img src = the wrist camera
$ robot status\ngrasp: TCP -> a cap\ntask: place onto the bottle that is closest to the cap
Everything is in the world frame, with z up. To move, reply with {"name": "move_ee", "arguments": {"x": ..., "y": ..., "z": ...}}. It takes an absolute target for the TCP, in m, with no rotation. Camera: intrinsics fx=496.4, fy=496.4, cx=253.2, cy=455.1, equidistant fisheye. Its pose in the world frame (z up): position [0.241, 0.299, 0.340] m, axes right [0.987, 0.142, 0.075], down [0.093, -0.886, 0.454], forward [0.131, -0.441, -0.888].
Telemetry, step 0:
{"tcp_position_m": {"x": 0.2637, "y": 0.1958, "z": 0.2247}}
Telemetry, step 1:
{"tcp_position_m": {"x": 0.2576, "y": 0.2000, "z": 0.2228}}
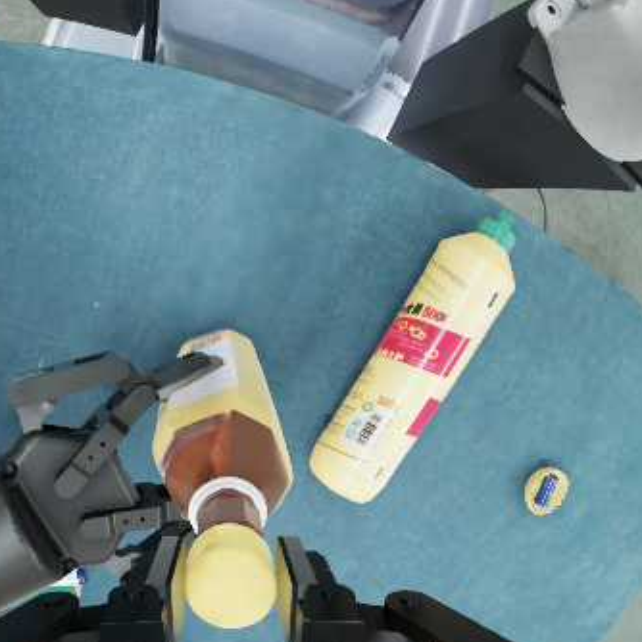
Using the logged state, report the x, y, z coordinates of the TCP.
{"x": 0.2576, "y": 0.2000, "z": 0.2228}
